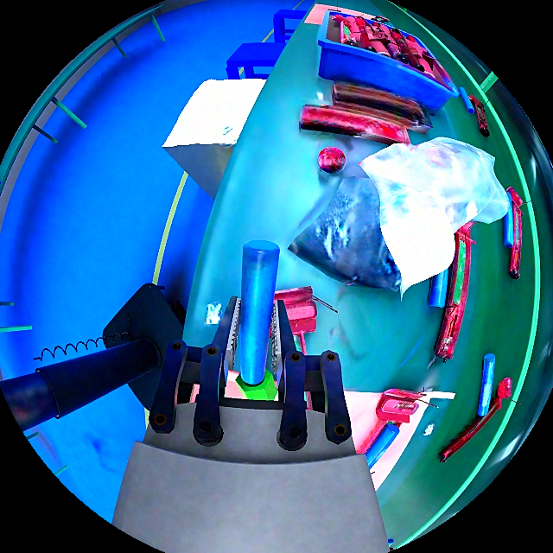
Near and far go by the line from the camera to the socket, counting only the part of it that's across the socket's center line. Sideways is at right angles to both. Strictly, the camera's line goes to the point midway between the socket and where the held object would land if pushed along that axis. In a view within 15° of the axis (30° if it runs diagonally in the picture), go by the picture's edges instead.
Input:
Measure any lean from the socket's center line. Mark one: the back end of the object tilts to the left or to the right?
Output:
right
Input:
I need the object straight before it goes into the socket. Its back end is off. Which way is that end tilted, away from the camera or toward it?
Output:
Toward the camera.
